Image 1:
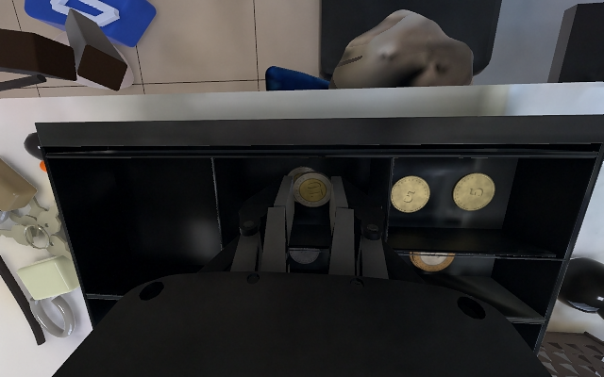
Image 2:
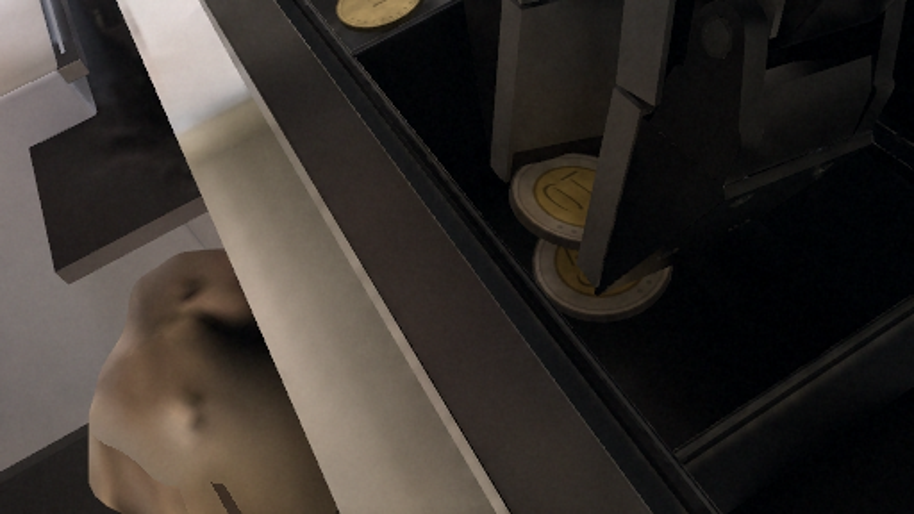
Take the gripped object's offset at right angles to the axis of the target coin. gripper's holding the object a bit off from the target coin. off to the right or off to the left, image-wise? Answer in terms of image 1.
to the right
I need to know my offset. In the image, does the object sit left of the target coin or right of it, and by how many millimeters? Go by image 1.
Right of it, 7.1 mm
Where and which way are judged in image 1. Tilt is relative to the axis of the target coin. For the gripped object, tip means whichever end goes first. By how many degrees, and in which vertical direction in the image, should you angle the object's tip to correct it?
18° down
